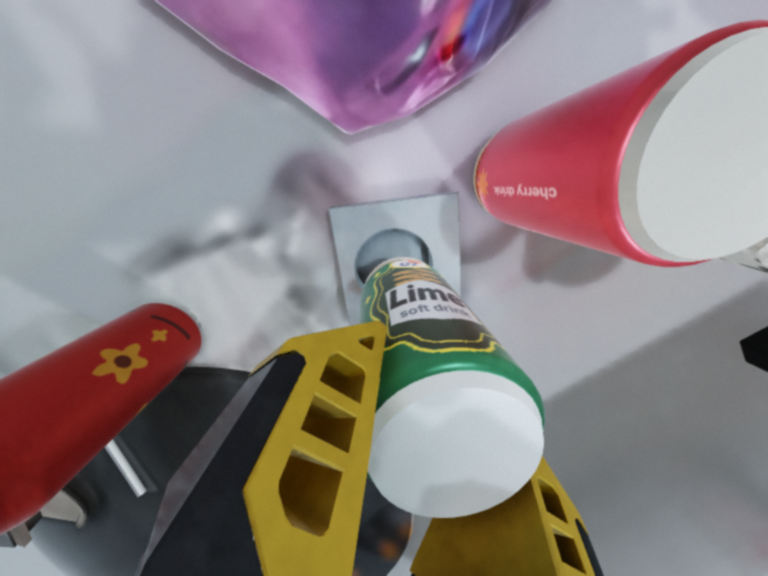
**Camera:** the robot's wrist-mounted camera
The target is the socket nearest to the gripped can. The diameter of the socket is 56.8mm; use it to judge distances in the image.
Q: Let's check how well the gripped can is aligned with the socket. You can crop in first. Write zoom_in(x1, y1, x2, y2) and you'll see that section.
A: zoom_in(170, 170, 530, 530)
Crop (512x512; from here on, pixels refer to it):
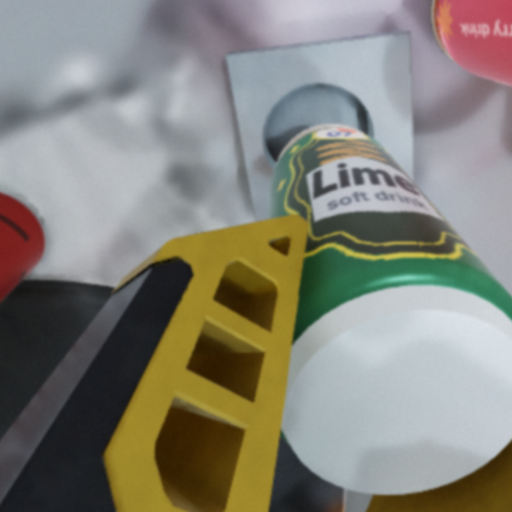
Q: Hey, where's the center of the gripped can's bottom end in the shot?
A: (330, 177)
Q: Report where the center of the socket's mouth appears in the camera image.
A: (318, 139)
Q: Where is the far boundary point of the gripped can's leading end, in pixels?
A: (343, 224)
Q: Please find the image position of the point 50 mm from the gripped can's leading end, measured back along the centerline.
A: (347, 228)
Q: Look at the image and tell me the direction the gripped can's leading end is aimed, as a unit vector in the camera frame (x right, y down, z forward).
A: [-0.06, -0.34, 0.94]
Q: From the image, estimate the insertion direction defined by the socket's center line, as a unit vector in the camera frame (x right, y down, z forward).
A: [-0.04, -0.35, 0.94]
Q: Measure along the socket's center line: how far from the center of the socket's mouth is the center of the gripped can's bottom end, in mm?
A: 19.1 mm
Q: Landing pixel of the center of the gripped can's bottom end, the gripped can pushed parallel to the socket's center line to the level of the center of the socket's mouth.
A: (326, 163)
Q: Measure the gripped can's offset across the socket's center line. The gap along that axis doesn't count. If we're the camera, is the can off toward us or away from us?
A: away from us
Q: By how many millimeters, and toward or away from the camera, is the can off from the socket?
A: 13.9 mm away from the camera.
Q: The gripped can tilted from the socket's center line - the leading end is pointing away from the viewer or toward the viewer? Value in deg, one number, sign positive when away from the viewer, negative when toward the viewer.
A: 0
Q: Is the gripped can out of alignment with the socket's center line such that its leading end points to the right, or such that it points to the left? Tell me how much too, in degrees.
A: Left, 1°
